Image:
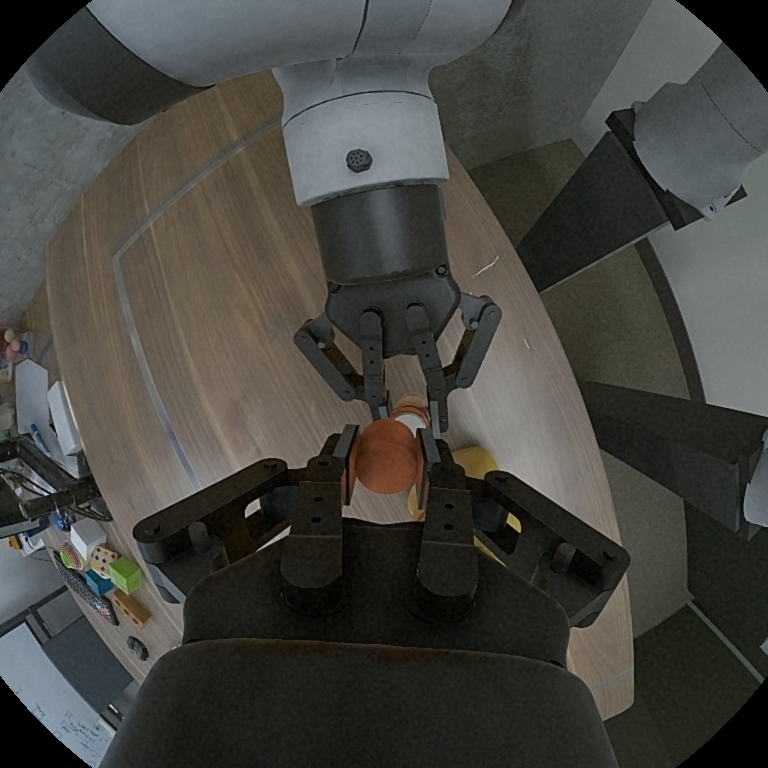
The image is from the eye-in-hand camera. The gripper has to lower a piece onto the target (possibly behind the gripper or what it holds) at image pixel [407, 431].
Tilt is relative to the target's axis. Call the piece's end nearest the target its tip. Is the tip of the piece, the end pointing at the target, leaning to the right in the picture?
No
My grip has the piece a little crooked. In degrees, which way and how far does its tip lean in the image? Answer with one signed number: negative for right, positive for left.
6°
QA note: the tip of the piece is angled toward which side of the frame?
Left
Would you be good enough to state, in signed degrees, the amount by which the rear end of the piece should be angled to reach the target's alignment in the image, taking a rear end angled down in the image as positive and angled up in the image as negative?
-10°
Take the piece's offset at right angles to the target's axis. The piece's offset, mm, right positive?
-7.2 mm
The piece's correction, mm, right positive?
7.2 mm
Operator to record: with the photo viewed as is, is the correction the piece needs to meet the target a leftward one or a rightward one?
Rightward
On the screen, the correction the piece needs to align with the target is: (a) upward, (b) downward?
(b) downward
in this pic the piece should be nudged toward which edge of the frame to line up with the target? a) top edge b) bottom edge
b
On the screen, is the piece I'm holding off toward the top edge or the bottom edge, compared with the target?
top
